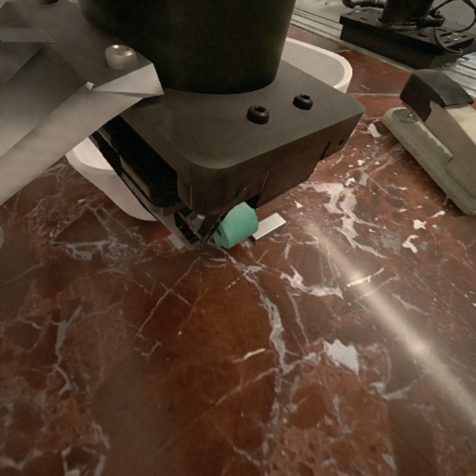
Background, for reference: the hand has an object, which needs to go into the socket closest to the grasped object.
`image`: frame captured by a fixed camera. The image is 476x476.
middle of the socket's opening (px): [215, 227]
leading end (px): [202, 225]
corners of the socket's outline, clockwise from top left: [209, 215], [221, 232], [221, 238], [209, 221]
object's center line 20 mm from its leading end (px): [178, 243]
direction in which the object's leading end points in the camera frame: [0.73, -0.60, 0.33]
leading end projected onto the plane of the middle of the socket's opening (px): [210, 220]

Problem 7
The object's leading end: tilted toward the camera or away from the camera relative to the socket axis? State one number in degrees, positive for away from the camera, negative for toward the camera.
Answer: 4.2

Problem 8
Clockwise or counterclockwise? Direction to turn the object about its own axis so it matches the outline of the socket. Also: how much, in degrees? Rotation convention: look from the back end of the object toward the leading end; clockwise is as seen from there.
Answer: clockwise, 13.2°

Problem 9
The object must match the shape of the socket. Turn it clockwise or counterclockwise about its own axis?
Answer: clockwise

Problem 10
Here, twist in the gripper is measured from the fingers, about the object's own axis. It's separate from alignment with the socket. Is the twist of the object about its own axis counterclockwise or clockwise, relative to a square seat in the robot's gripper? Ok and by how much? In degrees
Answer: counterclockwise, 7.8°

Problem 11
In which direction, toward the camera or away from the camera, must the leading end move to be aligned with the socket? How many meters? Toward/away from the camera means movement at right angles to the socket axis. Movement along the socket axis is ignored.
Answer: Can't tell exactly from this view: somewhere between 0.0110 m toward and 0.0020 m away. I'd look again from closer, or from another side.

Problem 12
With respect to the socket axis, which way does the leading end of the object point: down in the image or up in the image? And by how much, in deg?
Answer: up, 7.5°

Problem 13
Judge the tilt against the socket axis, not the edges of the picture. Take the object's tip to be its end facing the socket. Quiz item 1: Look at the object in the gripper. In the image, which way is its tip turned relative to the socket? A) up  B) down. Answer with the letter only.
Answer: A

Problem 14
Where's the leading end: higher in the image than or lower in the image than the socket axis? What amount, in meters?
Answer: higher, 0.0052 m
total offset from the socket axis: 0.0060 m
